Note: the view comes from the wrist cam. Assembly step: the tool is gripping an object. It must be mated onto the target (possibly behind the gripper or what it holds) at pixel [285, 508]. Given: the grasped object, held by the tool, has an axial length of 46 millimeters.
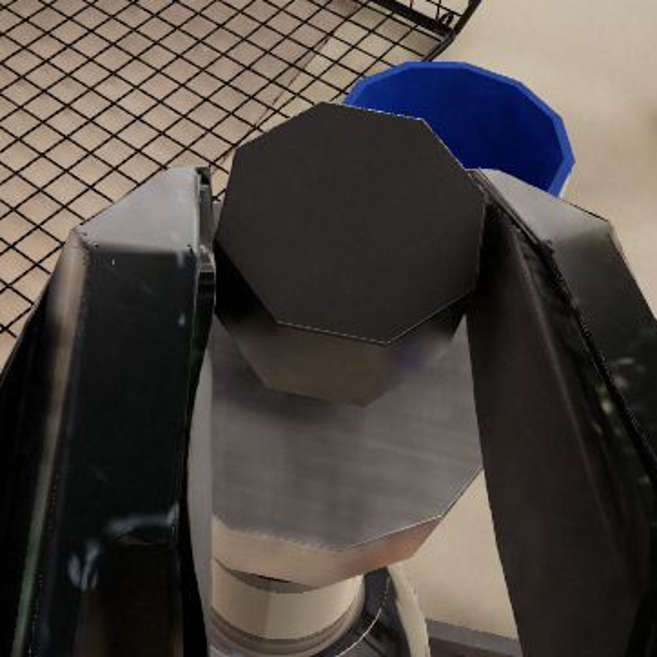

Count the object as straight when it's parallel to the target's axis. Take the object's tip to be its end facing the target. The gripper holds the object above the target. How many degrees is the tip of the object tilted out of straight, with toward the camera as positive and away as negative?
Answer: -15°
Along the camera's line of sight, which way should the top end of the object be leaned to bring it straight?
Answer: Away from the camera
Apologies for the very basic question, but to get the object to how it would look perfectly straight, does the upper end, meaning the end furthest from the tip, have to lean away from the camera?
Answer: Yes
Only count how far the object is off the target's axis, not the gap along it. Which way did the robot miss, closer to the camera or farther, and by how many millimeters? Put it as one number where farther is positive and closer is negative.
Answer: -5.4 mm
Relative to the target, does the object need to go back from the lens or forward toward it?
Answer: Back from the lens, 5.4 mm.
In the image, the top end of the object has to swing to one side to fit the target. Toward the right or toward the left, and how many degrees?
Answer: Toward the left, 2°
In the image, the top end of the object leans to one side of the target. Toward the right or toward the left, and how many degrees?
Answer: Toward the right, 2°
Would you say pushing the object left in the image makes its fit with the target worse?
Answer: No
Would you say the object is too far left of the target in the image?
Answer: No
